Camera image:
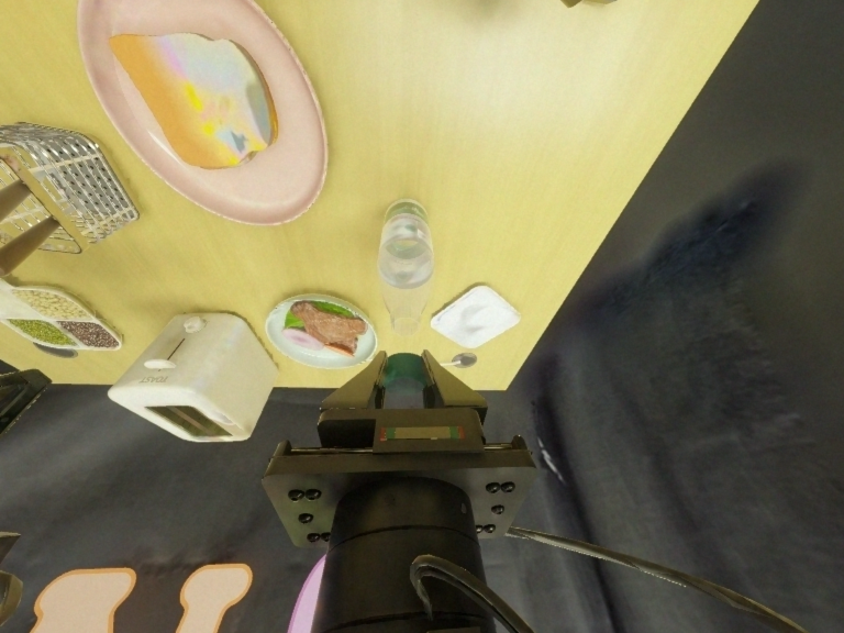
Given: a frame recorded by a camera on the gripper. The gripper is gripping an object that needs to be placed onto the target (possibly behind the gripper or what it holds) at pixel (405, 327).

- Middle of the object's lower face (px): (405, 364)
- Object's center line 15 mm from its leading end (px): (404, 382)
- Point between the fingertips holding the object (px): (405, 358)
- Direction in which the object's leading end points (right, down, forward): [-0.02, -0.75, 0.66]
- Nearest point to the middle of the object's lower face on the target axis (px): (405, 359)
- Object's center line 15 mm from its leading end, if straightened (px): (404, 381)
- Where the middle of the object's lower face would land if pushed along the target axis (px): (405, 331)
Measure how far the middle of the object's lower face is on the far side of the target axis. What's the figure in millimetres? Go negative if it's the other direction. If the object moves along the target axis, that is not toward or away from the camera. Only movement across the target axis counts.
5.4
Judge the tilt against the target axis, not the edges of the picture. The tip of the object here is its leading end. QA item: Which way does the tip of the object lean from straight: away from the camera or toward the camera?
The tip leans 4° toward the camera.
